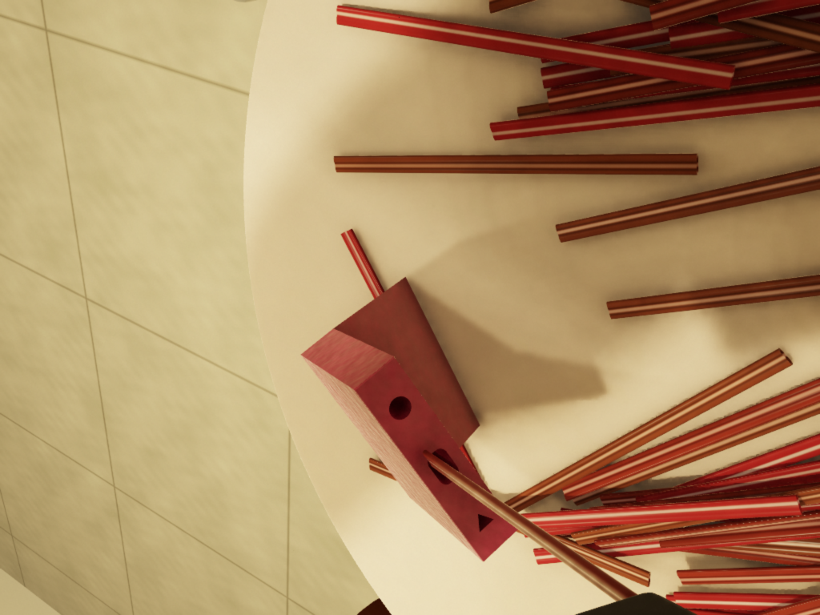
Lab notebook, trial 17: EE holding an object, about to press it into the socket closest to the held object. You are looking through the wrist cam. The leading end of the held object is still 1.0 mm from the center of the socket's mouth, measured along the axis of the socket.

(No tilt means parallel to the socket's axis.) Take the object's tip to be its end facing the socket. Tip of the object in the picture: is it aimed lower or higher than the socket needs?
lower
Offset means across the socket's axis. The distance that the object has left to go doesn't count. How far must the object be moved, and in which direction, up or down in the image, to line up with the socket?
3.0 mm down
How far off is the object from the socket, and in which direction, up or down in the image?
3.0 mm up
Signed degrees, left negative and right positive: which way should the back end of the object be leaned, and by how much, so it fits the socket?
+5°
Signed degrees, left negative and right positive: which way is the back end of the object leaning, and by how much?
-5°
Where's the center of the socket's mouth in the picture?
[443, 466]
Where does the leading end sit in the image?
[430, 458]
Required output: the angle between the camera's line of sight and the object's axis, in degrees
22
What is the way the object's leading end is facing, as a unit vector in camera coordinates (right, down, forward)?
[-0.29, -0.04, 0.96]
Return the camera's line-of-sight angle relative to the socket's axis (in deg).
30
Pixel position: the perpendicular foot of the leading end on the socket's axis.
[444, 467]
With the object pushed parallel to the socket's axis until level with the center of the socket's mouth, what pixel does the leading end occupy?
[428, 457]
